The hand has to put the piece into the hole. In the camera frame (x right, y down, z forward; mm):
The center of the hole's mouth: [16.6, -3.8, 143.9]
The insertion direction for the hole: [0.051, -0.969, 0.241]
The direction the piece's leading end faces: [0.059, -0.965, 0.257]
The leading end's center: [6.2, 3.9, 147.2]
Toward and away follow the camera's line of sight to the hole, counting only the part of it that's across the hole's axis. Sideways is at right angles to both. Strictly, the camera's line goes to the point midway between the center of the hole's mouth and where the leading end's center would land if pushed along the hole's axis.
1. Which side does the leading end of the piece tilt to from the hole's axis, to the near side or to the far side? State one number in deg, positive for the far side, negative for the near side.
1
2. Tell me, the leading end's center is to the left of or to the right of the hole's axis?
Left
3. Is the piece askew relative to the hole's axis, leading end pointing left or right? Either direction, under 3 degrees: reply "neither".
neither
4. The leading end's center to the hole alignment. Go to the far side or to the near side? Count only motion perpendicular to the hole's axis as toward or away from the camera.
Near side
